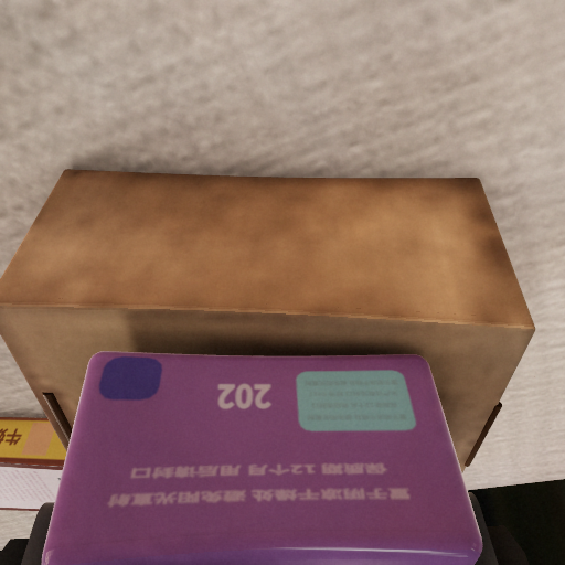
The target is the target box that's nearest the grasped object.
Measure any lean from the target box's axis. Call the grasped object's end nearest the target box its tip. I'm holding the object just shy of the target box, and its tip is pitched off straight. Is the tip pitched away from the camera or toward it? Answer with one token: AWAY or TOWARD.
AWAY

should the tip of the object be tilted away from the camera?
no

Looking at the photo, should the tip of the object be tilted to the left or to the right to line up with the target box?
To the right.

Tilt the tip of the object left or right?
Right

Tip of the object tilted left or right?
Left

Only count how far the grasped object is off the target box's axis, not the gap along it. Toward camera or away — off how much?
11.1 mm toward the camera.

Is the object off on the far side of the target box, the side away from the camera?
No

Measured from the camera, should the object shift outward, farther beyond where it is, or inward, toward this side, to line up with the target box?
Outward
